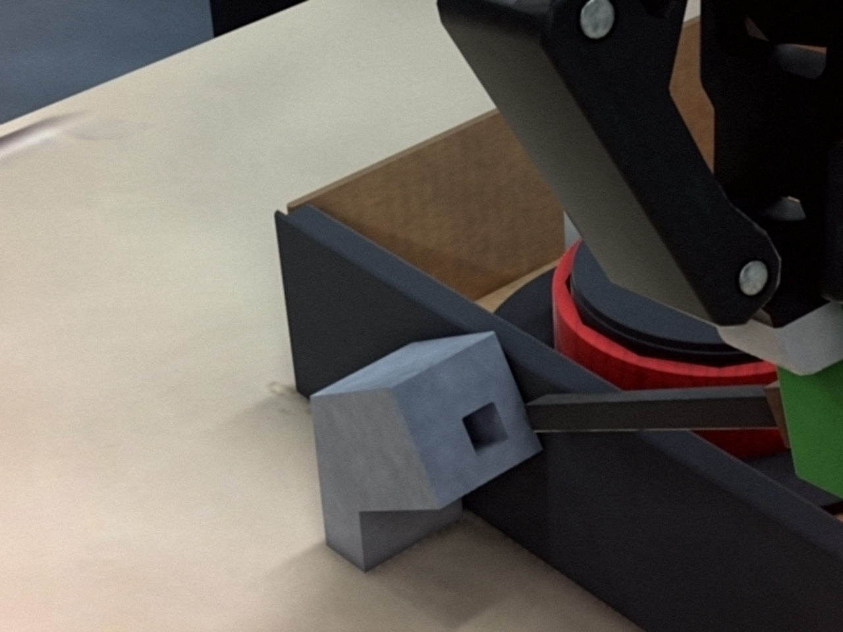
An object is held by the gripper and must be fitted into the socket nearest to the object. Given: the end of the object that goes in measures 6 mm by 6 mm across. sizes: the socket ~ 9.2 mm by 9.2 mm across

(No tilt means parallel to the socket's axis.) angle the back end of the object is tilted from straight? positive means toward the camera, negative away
+9°
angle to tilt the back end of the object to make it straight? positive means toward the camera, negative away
-9°
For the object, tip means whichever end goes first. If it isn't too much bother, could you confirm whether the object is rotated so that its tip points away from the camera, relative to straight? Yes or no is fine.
Yes
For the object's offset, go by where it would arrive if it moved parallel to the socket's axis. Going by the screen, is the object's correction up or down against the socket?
The correction is down on the screen.
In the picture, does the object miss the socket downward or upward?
It misses upward in the picture.
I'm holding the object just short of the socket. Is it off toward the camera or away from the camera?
It's off away from the camera.
